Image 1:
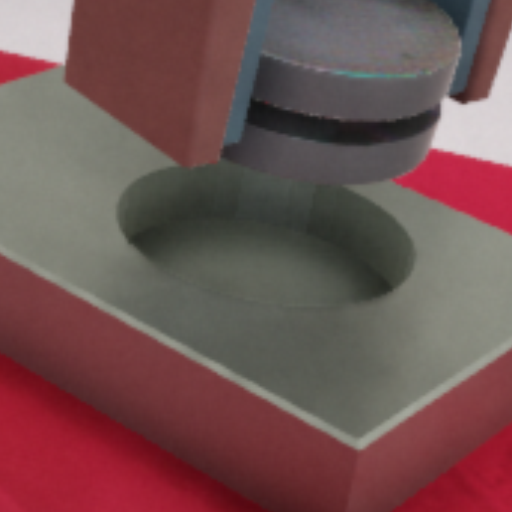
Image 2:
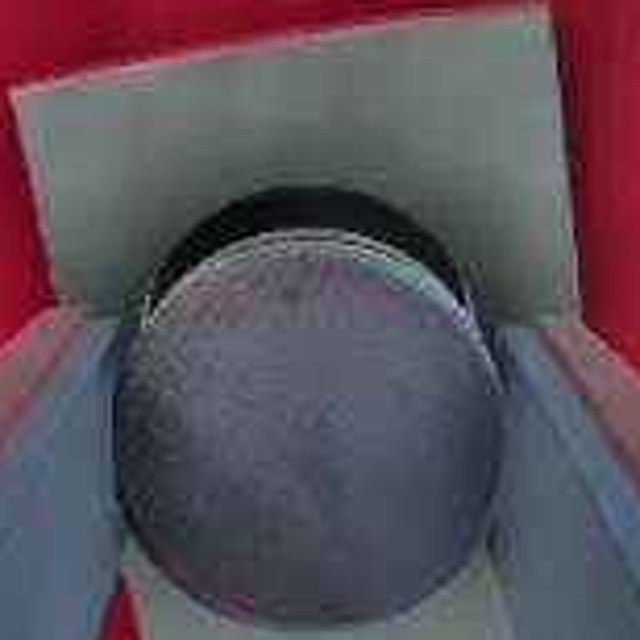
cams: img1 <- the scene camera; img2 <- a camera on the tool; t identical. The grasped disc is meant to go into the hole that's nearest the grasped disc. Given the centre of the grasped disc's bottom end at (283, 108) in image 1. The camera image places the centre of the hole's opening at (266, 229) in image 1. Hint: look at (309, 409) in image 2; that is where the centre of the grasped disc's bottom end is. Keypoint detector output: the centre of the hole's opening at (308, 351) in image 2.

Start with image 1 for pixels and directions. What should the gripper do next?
Swing the grasped disc's rear end 5° left and 3° farther from the camera, pivoting on its leading end. Then guide it straight in.
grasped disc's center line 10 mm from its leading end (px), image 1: (306, 27)
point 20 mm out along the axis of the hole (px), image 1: (296, 66)
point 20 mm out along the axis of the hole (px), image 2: (309, 424)
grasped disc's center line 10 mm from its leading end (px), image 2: (309, 442)
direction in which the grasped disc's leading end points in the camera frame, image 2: [-0.01, -0.40, 0.91]
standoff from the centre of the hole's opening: 14.7 mm
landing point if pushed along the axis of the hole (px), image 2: (308, 357)
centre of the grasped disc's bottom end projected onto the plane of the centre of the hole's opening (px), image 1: (262, 226)
